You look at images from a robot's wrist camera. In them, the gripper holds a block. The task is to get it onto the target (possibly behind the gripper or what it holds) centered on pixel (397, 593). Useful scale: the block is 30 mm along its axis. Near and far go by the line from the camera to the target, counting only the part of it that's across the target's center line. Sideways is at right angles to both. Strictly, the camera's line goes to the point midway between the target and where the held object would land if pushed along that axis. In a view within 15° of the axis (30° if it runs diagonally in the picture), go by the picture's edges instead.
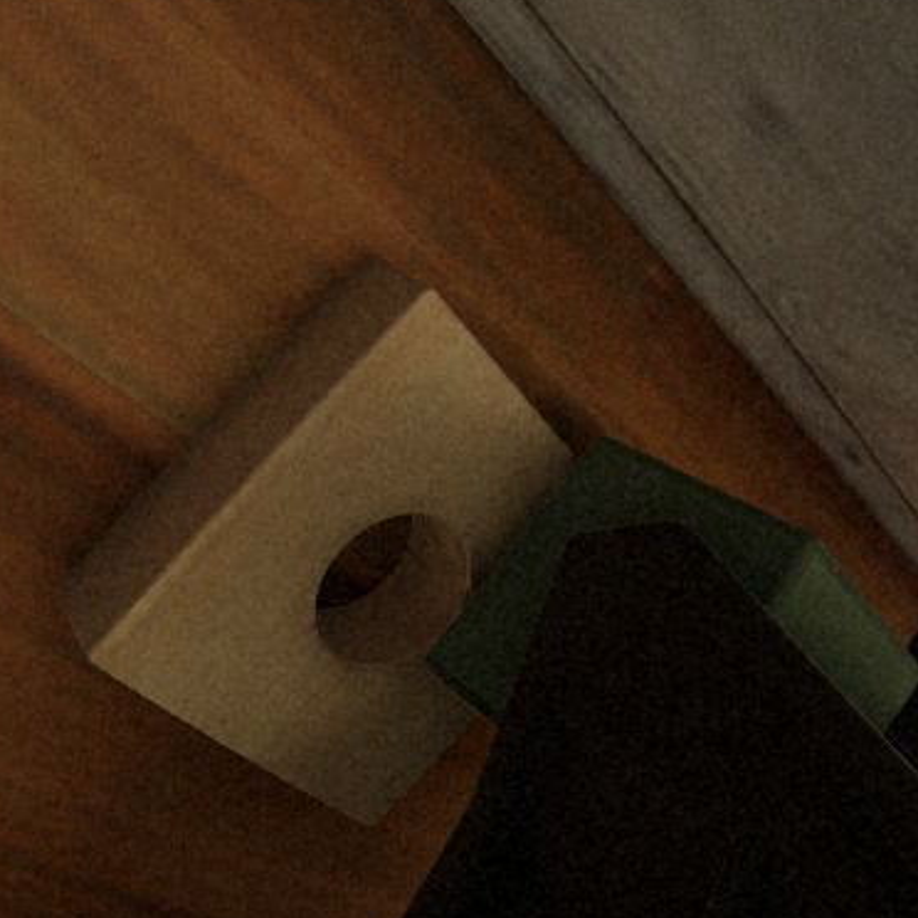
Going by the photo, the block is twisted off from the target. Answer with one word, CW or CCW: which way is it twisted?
CCW
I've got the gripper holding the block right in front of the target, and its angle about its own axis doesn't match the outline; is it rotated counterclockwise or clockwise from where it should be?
It's rotated 2° counterclockwise from where it should be.
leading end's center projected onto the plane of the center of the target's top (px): (572, 600)
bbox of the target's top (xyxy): [85, 284, 644, 831]
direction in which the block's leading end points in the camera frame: [-0.61, -0.20, 0.76]
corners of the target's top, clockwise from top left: (431, 284), (644, 530), (377, 831), (85, 662)
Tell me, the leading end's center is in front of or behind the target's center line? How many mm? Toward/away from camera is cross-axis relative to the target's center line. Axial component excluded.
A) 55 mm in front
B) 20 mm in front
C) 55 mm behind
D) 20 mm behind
D
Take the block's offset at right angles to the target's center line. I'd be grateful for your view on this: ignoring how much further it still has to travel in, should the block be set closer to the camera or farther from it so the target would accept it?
closer
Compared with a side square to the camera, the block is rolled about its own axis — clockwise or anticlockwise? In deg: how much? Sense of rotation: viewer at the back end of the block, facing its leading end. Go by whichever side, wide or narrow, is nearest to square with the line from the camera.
clockwise, 5 degrees
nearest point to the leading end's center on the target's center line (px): (410, 606)
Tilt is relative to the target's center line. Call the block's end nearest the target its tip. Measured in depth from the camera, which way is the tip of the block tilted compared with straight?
Away from the camera
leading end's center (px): (586, 611)
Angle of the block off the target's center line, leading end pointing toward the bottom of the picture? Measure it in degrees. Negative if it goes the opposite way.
+3
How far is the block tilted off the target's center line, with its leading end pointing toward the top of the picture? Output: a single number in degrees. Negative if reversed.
-3
